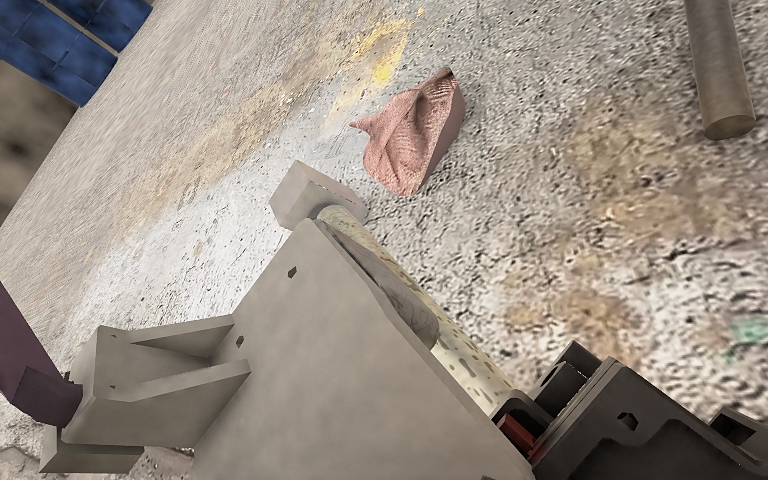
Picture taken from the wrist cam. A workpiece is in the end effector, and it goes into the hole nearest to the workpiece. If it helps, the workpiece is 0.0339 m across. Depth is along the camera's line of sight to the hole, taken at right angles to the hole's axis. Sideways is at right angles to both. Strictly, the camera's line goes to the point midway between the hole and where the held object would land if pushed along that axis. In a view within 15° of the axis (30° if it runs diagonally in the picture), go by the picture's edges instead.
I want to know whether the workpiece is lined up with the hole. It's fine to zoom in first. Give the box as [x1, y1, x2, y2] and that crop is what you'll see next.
[280, 170, 380, 270]
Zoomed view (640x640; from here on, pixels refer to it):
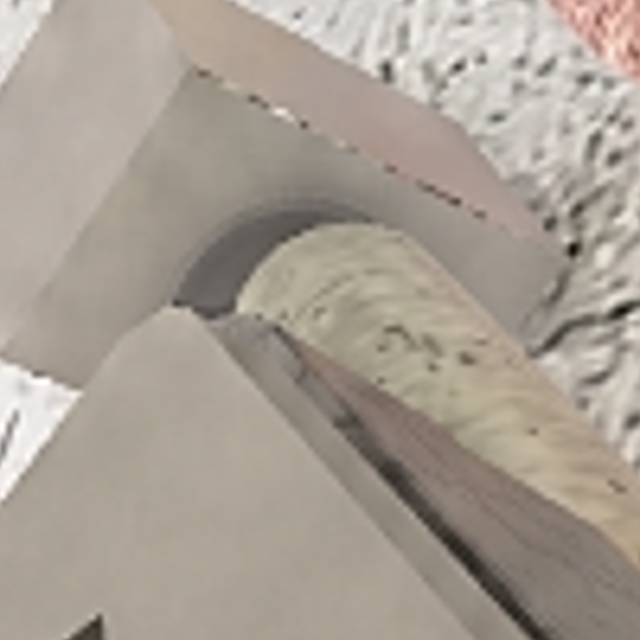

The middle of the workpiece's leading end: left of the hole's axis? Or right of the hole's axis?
right

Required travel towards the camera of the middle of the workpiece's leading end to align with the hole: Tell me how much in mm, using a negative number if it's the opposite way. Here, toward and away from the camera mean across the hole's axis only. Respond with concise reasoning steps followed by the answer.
Leading end at x=344, y=333, hole at x=282, y=311
Gap along the axis ≈ 18.9 mm
Pushed straight in, it lands at x=303, y=269
Its miss has a component of 25.0 px towards the camera
Scale that way ≈ 5.35 px/mm
Offset = 25.0 / 5.35 = 4.7 mm
Final answer: -4.7

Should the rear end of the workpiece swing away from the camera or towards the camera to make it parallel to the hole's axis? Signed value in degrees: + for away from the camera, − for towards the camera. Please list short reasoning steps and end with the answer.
Leading end at x=344, y=333
10 mm back along its center line: x=363, y=356
If it were straight, that would be at x=368, y=369
The difference has a component of 12.5 px towards the camera
At about 5.5 px/mm, that's 12.5 / 5.5 = 2.3 mm
Its rear end leans asin(2.3 / 10) = 13° that way, so its leading end points away from the camera
Final answer: 13

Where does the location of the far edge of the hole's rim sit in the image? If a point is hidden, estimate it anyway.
x=332, y=386

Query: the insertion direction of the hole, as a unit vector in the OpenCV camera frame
[-0.43, -0.55, 0.72]

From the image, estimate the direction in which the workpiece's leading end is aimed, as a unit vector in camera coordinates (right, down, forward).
[-0.37, -0.37, 0.85]
